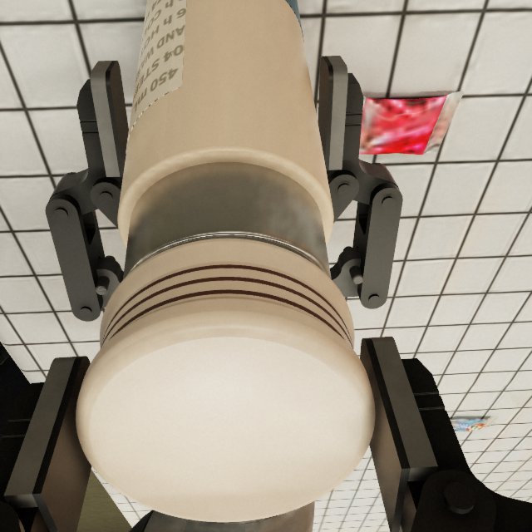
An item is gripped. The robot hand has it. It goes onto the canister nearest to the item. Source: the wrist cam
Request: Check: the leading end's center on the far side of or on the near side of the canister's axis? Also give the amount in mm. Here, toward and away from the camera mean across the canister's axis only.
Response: 0.5 mm to the far side
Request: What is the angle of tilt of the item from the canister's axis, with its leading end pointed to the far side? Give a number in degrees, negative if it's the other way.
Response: 18.7
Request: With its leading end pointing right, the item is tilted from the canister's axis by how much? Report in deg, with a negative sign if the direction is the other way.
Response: 1.1
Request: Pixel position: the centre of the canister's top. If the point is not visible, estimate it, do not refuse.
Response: [228, 301]
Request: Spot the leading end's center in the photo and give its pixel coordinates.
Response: [228, 344]
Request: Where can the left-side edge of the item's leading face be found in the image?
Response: [102, 346]
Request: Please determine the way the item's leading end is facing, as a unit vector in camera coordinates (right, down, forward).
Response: [-0.05, -0.55, 0.83]
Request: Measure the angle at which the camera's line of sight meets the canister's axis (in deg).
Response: 55.8
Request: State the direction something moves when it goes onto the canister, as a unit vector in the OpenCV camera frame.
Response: [-0.06, -0.79, 0.61]
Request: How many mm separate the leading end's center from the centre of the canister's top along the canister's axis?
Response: 13.2 mm
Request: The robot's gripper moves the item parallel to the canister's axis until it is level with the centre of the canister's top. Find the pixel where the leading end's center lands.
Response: [228, 302]
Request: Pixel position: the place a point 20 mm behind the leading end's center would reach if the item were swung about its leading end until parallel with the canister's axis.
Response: [230, 418]
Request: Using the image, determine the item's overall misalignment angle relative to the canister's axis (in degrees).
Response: 18.8
